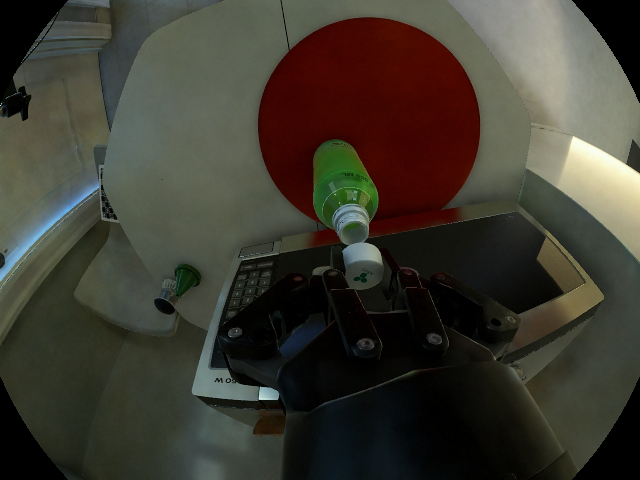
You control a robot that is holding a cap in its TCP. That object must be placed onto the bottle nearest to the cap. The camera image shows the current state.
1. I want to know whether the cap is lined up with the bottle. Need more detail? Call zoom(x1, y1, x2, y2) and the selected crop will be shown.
zoom(300, 200, 400, 300)
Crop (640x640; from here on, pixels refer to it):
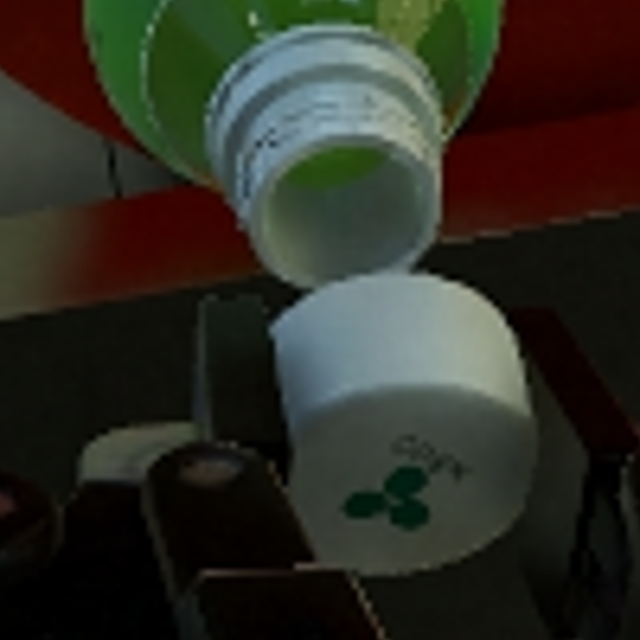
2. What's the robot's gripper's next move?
Tilt the cap's tail end 2° right, pivoting on its leading end. Then push it straight on.
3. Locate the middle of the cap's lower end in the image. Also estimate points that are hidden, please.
(383,371)
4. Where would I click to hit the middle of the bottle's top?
(345,217)
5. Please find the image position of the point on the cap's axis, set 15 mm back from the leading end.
(398,470)
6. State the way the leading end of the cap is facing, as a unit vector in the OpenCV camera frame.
[0.01, -0.62, 0.78]
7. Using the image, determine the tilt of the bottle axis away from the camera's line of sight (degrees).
36°
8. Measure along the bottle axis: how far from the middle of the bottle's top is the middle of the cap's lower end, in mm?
30.0 mm
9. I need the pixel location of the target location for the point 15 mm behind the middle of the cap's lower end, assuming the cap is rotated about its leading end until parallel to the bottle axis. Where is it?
(404,466)
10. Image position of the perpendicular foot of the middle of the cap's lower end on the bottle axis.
(380,372)
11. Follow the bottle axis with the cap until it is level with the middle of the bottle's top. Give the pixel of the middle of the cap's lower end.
(347,216)
